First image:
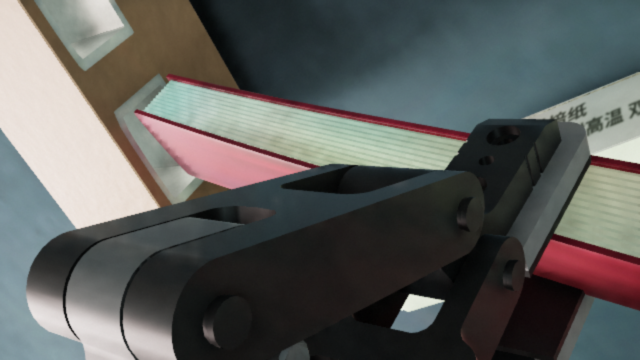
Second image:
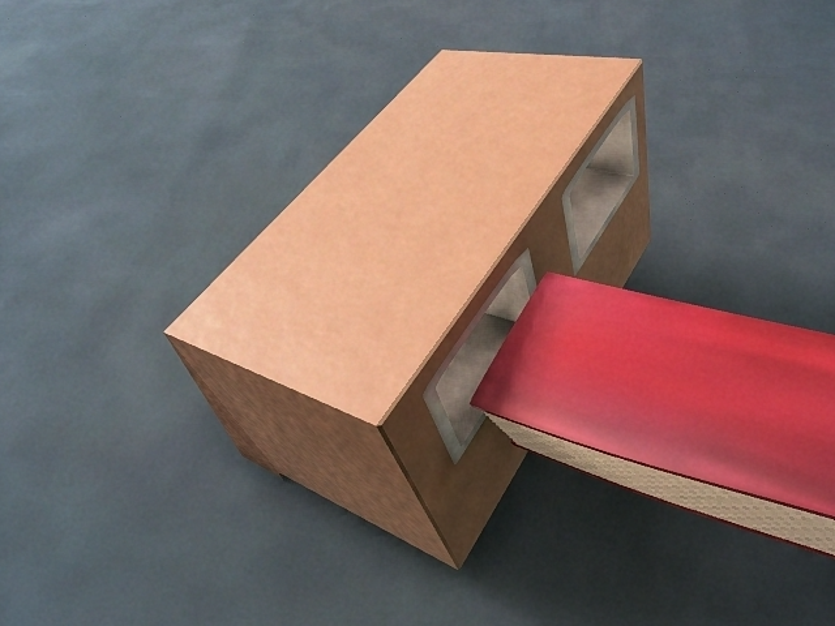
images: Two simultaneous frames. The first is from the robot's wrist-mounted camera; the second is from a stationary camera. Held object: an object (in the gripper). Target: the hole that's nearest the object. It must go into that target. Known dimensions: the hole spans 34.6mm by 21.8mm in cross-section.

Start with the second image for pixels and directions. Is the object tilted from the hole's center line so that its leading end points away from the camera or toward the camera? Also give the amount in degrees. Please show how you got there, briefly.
If it were straight, the object would be seen about 67° from end-on
It's seen about 52° from end-on
Its tail end leans 67 - 52 = 15° toward the camera, so its leading end points away from the camera
Final answer: Away, 15°

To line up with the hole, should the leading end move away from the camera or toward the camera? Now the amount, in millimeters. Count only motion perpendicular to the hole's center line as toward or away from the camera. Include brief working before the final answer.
The second image: leading end at (529, 358), hole at (491, 353)
The first image: leading end at (179, 126), hole at (167, 142)
Let g be the gap along the axis, d the offset away from the second image's camera, and s the offset downward in the second image
s ≈ -1.5 mm
In the second image it looks 7.8 mm out along the axis: 0.9 g + 0.44 d = 7.8
In the first image it looks -4.9 mm across the axis (down is positive): -0.88 d + 0.47 s = -4.9
Solving: g = 6.3 mm, d = 4.8 mm
Final answer: Toward, 4.8 mm

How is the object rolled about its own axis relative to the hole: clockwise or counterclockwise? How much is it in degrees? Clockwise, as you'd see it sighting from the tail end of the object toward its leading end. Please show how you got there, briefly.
Across its leading end, its midline runs from (491, 425) to (564, 296)
Matched to the hole, that would run from (484, 416) to (570, 305)
So it's rolled about 12° counterclockwise
Final answer: Counterclockwise, 12°
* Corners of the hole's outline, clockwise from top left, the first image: (120, 119), (160, 84), (209, 162), (174, 199)
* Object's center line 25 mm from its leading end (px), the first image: (220, 135)
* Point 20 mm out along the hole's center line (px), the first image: (205, 136)
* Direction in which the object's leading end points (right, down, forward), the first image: [-0.67, -0.17, 0.72]
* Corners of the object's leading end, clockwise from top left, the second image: (544, 269), (582, 320), (514, 446), (467, 402)
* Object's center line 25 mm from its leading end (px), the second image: (635, 387)
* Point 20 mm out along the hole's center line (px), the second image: (580, 382)
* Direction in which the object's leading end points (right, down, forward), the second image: [-0.65, -0.16, 0.74]
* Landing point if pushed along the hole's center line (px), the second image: (502, 350)
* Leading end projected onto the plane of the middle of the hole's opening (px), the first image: (167, 127)

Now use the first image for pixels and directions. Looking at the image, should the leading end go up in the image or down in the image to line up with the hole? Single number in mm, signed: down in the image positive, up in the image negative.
4.9

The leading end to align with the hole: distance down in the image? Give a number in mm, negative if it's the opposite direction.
4.9
